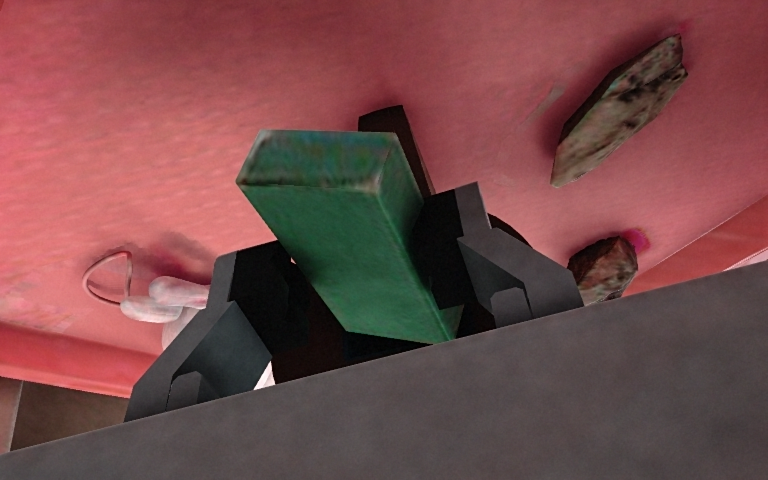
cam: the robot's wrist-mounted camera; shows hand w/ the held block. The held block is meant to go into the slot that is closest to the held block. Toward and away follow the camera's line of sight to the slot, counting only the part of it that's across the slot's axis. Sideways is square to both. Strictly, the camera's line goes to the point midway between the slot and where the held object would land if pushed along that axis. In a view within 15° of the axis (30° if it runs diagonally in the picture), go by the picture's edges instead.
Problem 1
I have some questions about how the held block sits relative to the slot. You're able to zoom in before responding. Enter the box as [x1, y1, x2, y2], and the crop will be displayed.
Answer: [200, 50, 560, 410]
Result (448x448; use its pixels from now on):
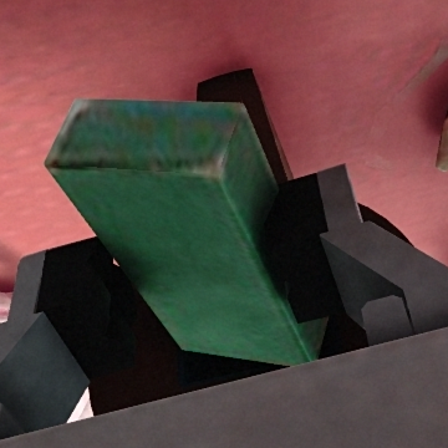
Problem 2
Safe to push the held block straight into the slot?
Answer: No. Turn the held block 22° counterclockwise, as seen from its back end. Then slide it straight in.
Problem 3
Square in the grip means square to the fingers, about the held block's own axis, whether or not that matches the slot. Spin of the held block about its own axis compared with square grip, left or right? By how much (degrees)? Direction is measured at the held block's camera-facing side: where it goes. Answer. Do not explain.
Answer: 24° left
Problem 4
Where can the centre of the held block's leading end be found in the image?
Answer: (255, 331)
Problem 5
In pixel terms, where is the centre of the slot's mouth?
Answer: (255, 333)
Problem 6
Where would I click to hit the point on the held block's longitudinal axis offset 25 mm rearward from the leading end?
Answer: (217, 266)
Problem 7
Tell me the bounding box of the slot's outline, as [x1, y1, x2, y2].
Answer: [180, 284, 335, 383]
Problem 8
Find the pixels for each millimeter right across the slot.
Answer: 5.0
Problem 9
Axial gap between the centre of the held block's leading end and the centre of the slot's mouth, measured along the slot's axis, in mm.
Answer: 1.1 mm
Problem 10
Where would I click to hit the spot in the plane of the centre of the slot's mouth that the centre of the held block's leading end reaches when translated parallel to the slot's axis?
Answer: (256, 333)
